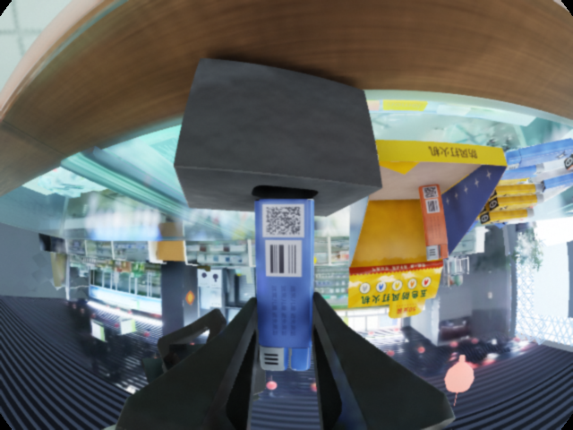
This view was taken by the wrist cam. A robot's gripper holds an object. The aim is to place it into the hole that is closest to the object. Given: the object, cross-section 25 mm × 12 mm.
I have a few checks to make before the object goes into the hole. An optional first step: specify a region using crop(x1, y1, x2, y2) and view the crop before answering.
crop(120, 150, 400, 430)
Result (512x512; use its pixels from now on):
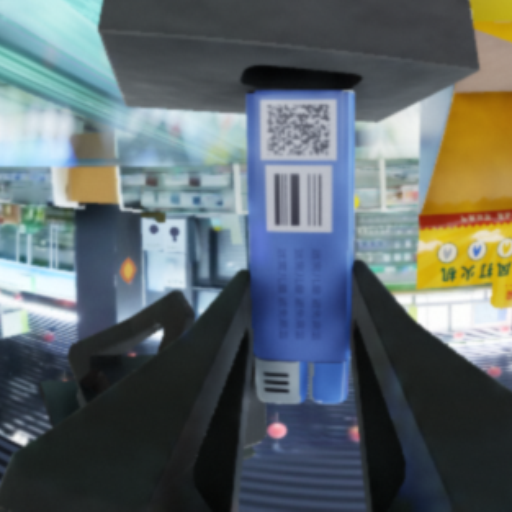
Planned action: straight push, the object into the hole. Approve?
No. Swing the object's tail end 15° closer to the camera, pivoting on its leading end. Twist it 22° clockwise, as seen from its tail end. Then guide it straight in.
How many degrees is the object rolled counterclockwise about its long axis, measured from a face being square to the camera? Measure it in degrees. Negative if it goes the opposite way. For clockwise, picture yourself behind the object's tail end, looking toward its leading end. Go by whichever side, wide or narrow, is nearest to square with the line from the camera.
6
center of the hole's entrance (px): [300, 79]
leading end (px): [300, 91]
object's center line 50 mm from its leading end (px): [302, 293]
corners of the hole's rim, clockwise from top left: [247, 63], [368, 75], [344, 93], [237, 84]
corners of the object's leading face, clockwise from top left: [242, 90], [355, 89], [353, 91], [253, 92]
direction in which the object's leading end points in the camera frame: [-0.01, -1.00, -0.02]
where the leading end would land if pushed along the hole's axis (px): [300, 79]
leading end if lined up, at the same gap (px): [301, 91]
